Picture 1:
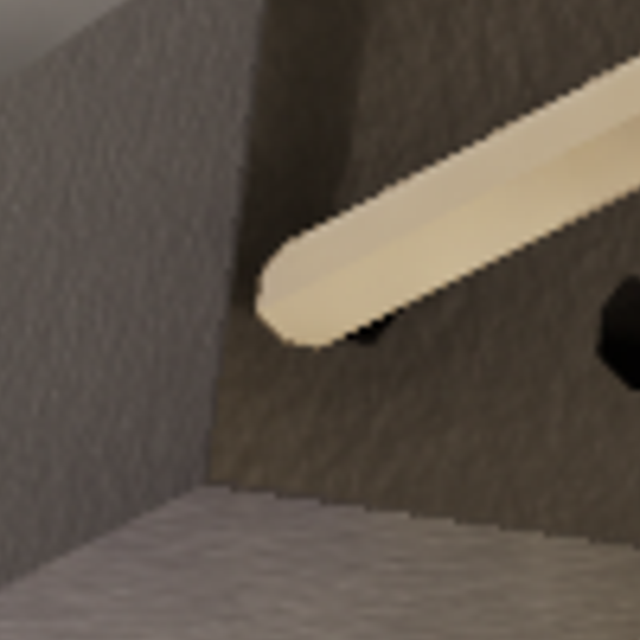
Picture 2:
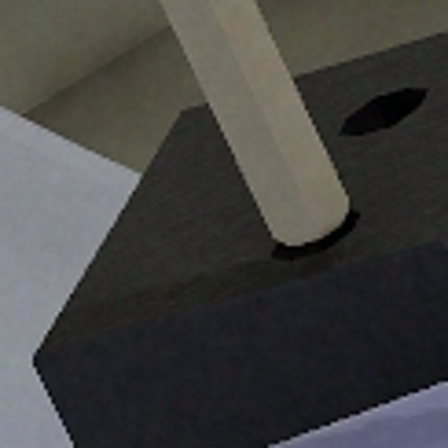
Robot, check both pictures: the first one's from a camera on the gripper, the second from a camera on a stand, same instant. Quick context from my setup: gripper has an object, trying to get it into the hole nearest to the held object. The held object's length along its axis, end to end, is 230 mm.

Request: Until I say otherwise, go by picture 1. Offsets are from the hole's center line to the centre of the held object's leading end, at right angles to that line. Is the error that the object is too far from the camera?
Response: No
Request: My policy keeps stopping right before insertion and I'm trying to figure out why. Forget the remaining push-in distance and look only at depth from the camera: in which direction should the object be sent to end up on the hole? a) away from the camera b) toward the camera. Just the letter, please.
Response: a
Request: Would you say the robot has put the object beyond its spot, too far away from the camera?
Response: No
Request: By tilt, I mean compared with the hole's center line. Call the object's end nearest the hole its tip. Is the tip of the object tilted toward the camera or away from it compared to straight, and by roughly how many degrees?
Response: Toward the camera, 4°
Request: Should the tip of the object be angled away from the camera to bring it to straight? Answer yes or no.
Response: yes
